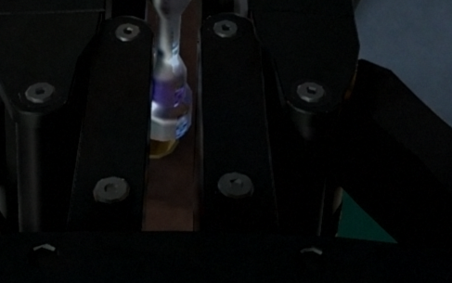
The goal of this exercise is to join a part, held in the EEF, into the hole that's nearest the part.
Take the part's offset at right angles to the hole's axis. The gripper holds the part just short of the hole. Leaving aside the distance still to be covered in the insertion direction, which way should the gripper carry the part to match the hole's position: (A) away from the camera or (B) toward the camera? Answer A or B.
B
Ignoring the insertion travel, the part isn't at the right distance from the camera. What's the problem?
It's too far from the camera.
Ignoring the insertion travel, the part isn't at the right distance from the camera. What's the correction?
Bring it closer to the camera.
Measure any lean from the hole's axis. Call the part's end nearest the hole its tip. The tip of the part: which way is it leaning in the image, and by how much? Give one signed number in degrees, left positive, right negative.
-12°
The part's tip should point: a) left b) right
a
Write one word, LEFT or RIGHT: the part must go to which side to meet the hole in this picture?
LEFT
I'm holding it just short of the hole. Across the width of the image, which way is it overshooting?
To the right.
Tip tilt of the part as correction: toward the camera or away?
As correction, the tip should be tilted 9° toward the camera.
